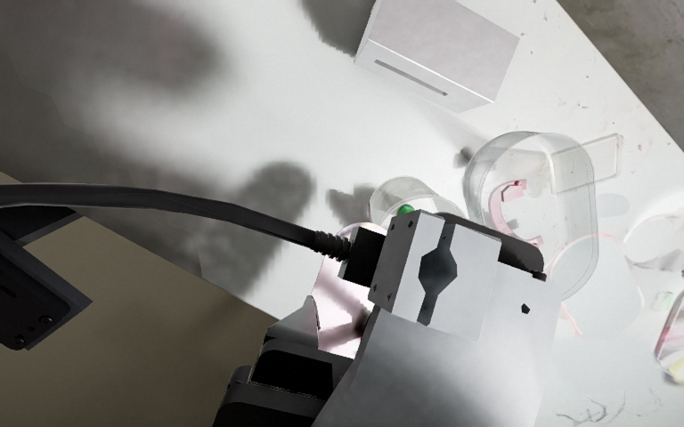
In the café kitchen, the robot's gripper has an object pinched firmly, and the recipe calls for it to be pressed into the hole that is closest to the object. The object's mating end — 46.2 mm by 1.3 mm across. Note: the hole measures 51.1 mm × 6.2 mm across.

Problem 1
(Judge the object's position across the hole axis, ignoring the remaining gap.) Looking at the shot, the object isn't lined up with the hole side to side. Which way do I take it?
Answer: Left
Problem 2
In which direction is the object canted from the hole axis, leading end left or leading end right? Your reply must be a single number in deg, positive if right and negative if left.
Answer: -1
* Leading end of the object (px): (375,224)
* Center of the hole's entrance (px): (412,78)
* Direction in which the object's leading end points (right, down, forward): [0.34, -0.94, -0.07]
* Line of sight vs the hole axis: 67°
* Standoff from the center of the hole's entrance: 93.2 mm
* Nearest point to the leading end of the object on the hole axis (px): (358,217)
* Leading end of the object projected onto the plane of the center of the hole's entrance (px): (429,84)
